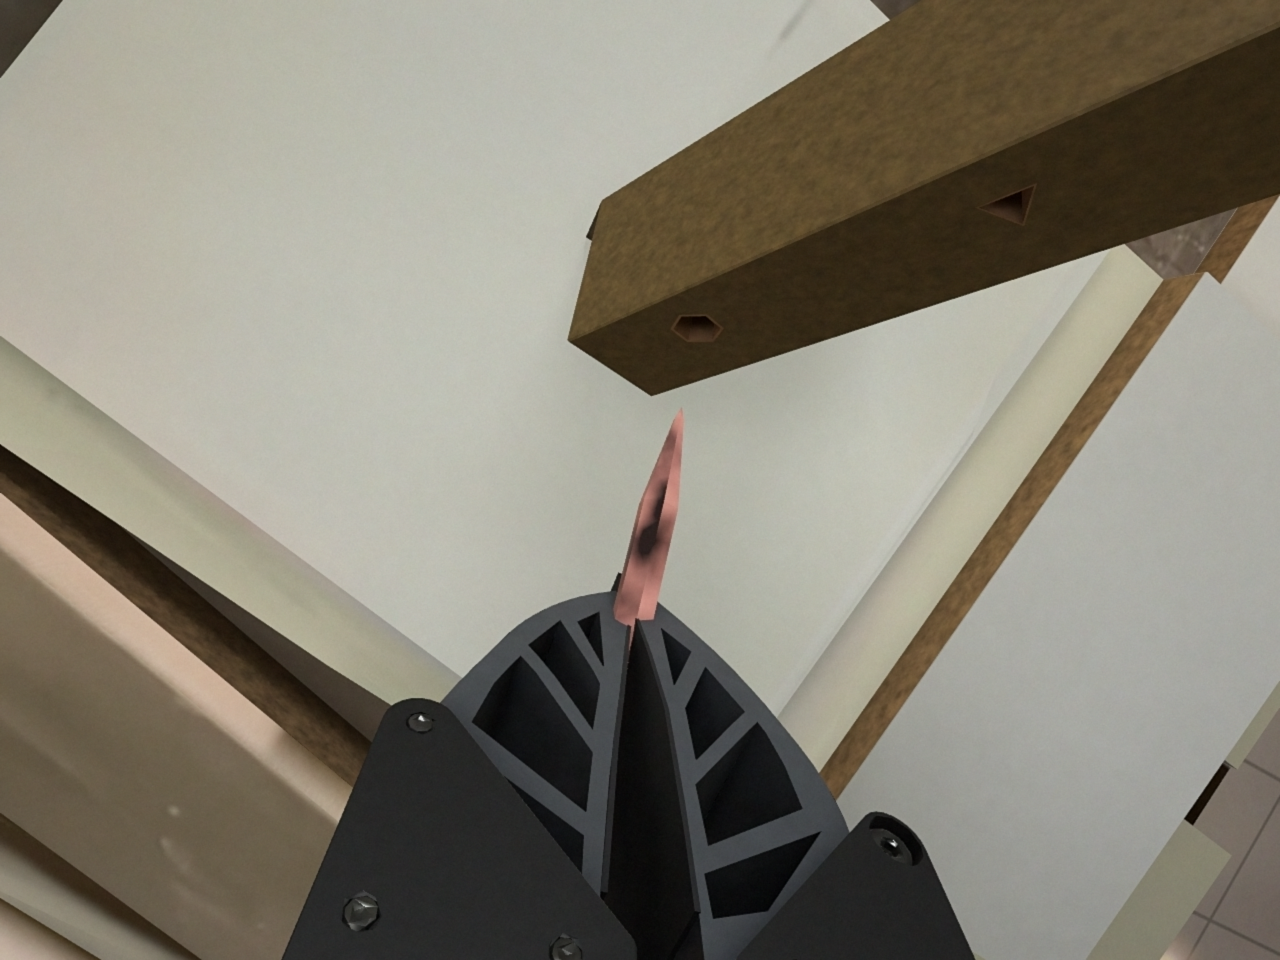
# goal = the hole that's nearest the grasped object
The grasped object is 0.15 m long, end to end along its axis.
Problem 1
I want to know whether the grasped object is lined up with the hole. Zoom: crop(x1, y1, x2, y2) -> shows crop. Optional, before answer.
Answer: crop(570, 250, 860, 540)
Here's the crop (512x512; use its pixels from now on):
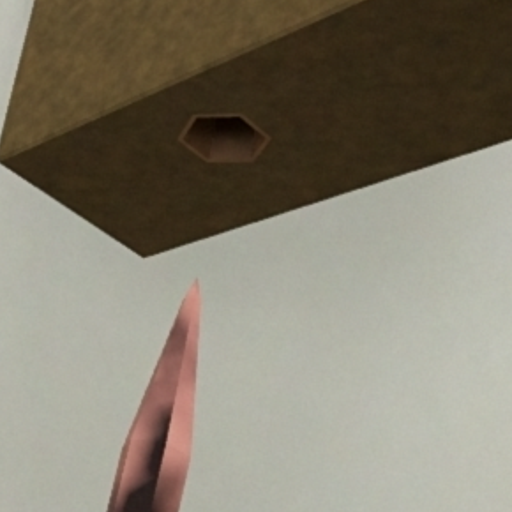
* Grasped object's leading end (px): [197, 276]
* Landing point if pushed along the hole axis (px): [223, 127]
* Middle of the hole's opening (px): [223, 138]

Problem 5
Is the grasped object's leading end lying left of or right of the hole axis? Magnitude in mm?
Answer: Left, 0.3 mm
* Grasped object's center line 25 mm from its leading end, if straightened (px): [159, 501]
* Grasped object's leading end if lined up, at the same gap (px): [198, 286]

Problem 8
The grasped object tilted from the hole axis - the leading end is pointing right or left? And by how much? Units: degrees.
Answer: Right, 3.2°
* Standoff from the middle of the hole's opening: 18.7 mm
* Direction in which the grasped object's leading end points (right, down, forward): [0.23, -0.91, 0.35]

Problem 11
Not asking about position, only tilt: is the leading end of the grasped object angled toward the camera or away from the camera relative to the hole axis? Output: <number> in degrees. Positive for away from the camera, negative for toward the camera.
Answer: -1.0

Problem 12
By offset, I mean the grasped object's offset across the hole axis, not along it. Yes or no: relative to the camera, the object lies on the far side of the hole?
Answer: No
